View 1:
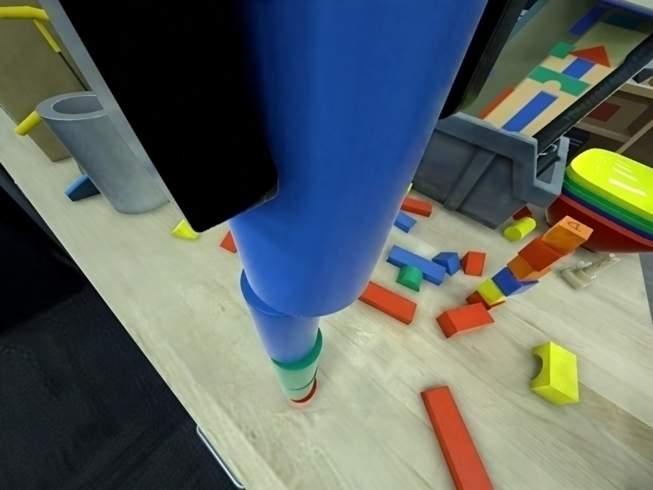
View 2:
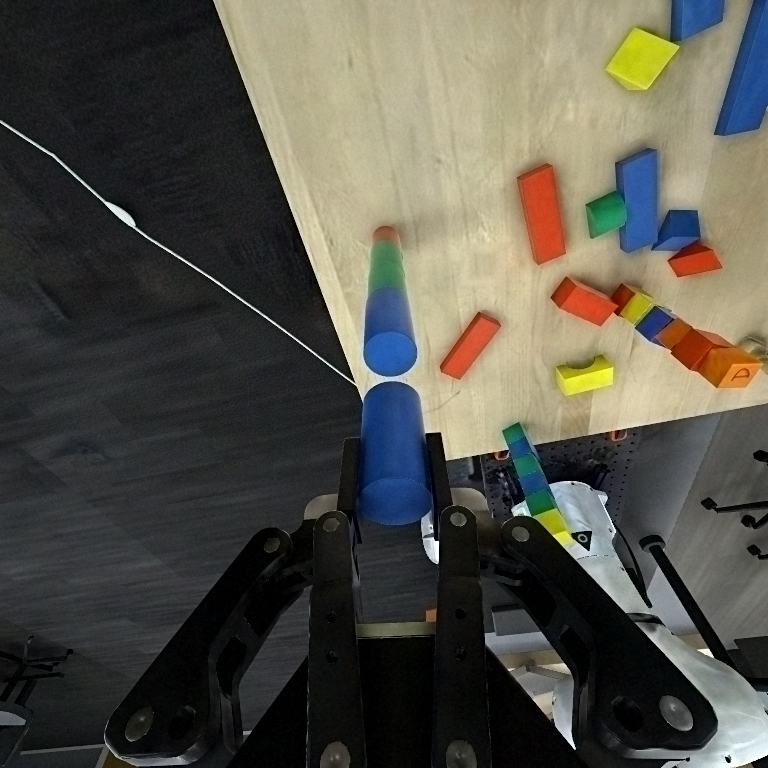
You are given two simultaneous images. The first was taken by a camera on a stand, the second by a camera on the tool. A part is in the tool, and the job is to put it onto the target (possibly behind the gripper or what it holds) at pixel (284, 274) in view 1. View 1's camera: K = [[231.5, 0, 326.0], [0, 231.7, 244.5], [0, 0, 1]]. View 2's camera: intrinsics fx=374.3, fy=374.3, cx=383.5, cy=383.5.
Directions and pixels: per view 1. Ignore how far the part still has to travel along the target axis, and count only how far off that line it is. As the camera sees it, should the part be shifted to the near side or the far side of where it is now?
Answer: the far side
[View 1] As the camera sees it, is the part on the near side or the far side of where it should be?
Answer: the near side
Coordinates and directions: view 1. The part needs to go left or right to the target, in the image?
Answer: Left
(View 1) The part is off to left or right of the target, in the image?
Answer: Right
